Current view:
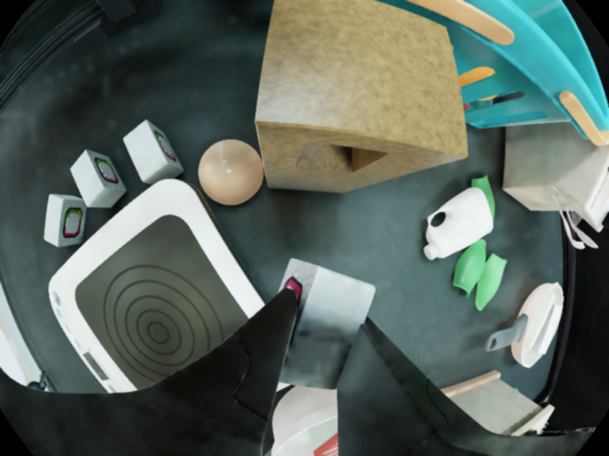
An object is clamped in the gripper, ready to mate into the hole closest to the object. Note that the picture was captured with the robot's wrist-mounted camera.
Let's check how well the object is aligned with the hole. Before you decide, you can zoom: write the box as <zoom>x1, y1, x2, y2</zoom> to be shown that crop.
<zoom>190, 60, 520, 390</zoom>
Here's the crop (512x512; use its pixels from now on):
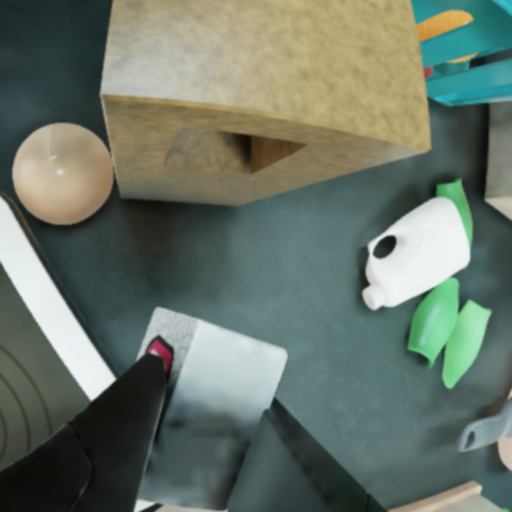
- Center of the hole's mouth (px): [224, 155]
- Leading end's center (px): [215, 326]
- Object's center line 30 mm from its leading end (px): [168, 451]
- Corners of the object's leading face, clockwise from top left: [156, 305], [200, 319], [291, 350], [225, 330]
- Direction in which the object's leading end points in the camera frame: [0.34, -0.93, 0.14]
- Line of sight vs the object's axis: 89°
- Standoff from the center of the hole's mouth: 35.6 mm
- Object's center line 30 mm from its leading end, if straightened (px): [204, 446]
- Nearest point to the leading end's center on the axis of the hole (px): [213, 331]

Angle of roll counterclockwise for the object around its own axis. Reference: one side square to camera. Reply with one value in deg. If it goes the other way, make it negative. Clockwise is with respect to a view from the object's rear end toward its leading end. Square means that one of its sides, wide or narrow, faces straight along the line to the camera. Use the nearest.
-24

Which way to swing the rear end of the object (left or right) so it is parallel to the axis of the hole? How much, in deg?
Right, 15°

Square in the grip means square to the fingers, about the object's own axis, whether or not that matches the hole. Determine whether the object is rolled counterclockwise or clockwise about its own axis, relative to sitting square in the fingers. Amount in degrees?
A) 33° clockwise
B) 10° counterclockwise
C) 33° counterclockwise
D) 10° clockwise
D

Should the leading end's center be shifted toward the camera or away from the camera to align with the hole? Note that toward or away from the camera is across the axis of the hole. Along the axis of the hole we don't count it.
Toward

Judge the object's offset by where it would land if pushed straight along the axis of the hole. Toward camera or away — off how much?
5.4 mm away from the camera.

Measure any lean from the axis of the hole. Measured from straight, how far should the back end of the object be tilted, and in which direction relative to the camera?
13°, away from the camera

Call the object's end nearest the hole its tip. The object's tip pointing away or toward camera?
away

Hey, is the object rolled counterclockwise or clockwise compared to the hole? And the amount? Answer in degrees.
Clockwise, 9°
